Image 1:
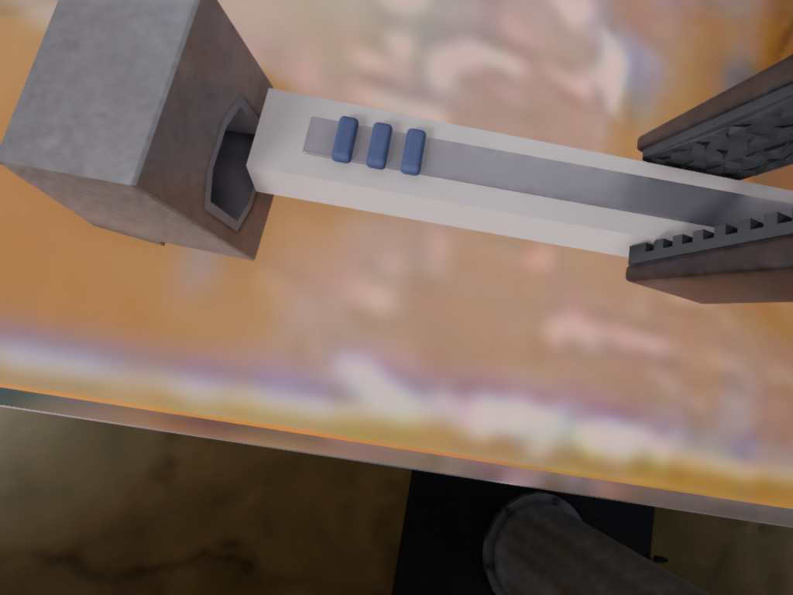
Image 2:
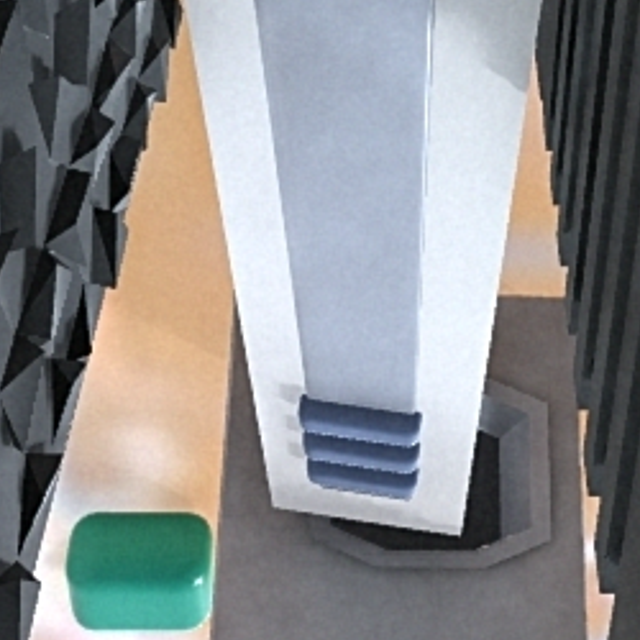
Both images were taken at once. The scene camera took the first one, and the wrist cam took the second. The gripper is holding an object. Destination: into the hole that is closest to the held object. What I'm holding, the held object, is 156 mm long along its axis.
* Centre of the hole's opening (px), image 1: (238, 166)
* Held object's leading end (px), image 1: (262, 140)
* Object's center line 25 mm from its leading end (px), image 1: (378, 161)
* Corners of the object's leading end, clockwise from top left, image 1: (268, 87), (276, 118), (256, 191), (246, 165)
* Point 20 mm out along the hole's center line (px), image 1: (326, 180)
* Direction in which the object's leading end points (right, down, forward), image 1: [-0.99, -0.17, -0.02]
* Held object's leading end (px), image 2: (374, 471)
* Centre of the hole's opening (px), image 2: (431, 468)
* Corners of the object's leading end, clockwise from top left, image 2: (293, 409), (472, 436), (460, 535), (273, 507)
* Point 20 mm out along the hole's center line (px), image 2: (452, 447)
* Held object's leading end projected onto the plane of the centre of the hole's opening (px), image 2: (372, 474)
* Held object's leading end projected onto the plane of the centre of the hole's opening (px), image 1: (245, 138)

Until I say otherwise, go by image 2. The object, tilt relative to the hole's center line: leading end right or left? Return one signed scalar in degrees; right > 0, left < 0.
4

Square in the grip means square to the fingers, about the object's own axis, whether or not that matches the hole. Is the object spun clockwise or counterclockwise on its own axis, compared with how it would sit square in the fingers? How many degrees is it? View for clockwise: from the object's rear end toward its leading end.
Clockwise, 8°

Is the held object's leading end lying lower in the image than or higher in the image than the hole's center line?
Lower

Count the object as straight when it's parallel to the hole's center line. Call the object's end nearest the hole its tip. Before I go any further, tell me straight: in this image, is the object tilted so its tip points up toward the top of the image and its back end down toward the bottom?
No

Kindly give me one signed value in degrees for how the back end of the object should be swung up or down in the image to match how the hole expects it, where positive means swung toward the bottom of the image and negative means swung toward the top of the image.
+12°

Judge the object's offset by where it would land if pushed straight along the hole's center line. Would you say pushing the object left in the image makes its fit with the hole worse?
Yes
